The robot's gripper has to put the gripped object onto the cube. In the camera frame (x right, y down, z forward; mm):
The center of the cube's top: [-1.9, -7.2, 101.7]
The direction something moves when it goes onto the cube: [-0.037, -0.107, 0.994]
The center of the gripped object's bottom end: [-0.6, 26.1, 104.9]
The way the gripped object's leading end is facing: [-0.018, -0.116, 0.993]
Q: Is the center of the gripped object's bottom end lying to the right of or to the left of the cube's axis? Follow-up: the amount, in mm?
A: right, 1.3 mm
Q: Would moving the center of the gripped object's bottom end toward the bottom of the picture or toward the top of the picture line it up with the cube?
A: up
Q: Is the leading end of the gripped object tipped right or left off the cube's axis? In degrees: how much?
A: right, 1 degree
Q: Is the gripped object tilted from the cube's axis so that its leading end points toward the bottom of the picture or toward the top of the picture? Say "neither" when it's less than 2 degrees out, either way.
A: neither
